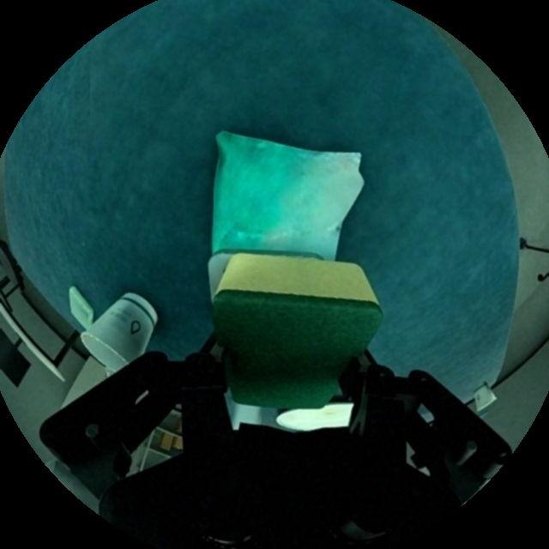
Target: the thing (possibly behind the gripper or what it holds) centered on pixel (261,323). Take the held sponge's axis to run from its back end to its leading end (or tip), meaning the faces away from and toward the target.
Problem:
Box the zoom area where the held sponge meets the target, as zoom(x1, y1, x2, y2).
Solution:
zoom(170, 180, 450, 460)
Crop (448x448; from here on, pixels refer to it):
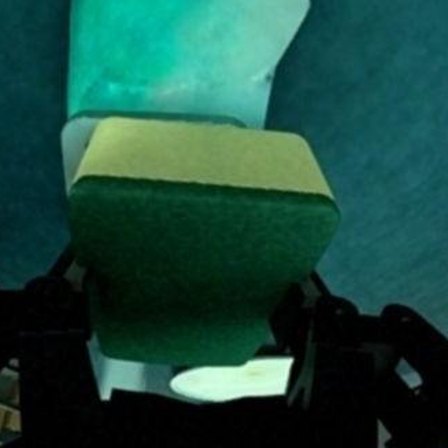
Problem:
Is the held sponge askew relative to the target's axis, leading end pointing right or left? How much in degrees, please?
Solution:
1 deg left
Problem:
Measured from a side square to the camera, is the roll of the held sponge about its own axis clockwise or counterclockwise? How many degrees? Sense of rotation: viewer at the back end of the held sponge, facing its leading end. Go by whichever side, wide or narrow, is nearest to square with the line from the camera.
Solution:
5 deg clockwise
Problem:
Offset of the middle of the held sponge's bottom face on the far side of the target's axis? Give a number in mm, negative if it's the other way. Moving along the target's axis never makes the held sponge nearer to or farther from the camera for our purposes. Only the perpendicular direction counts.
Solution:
-5.1
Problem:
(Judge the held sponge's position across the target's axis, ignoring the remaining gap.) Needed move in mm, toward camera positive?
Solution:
-5.1 mm
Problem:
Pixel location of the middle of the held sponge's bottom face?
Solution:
x=188, y=243
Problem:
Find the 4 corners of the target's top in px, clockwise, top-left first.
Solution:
x=47, y=110, x=257, y=128, x=209, y=299, x=81, y=284
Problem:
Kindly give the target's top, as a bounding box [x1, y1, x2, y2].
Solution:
[47, 110, 257, 299]
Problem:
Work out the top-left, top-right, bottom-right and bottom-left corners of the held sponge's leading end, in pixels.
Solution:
x=93, y=113, x=313, y=133, x=241, y=311, x=112, y=302
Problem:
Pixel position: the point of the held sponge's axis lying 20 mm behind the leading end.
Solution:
x=186, y=287
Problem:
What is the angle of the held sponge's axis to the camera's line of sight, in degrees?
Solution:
50
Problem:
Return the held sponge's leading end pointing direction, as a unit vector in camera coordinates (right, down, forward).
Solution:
[0.07, -0.56, 0.83]
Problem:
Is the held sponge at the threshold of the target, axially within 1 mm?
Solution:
No
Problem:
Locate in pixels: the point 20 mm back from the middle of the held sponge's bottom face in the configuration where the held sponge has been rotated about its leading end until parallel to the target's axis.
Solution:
x=186, y=287
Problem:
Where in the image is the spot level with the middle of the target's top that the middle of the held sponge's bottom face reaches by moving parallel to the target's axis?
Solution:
x=189, y=226
